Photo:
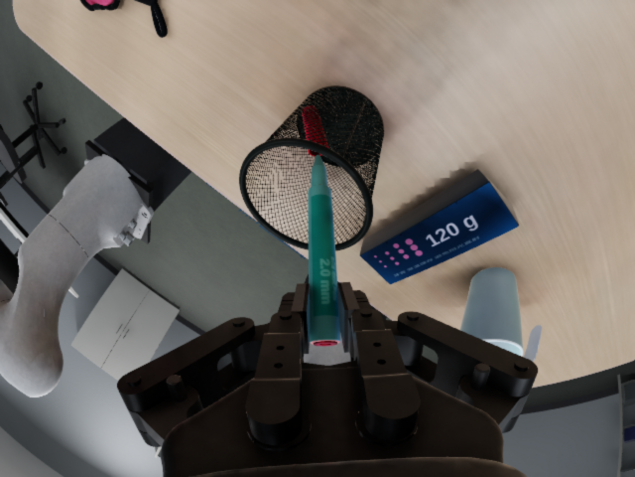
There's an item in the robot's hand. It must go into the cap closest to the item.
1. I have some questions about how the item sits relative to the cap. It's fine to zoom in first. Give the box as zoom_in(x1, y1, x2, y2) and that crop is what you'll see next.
zoom_in(270, 110, 370, 210)
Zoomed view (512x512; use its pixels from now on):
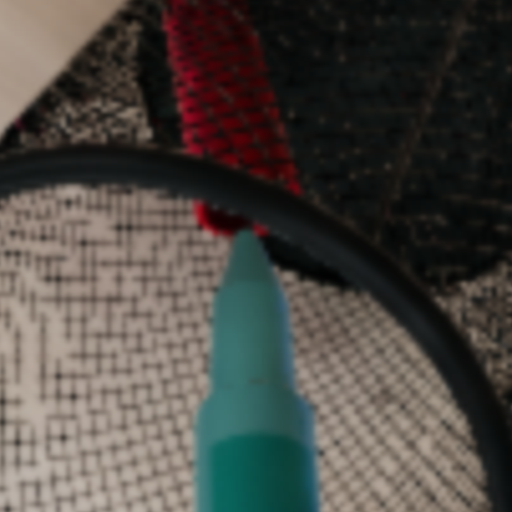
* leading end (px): (246, 234)
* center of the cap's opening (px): (248, 206)
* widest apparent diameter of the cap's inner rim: 91 px
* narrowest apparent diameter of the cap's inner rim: 52 px
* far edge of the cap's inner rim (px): (254, 232)
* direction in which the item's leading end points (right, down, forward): [-0.03, -0.86, 0.50]
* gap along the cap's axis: 7.8 mm
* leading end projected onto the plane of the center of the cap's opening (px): (237, 192)

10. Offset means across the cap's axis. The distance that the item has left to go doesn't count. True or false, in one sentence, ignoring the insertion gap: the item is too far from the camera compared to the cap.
False, it is not too far from the camera.

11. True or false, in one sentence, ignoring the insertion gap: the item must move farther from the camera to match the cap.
True, it must move farther from the camera.

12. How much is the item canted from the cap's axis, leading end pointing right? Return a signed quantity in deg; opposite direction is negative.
6.7

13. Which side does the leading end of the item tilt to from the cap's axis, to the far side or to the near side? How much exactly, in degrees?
12.8 degrees to the far side

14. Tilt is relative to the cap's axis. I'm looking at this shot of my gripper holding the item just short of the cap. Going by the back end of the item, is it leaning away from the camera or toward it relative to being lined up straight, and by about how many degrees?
Toward the camera, 12.8°
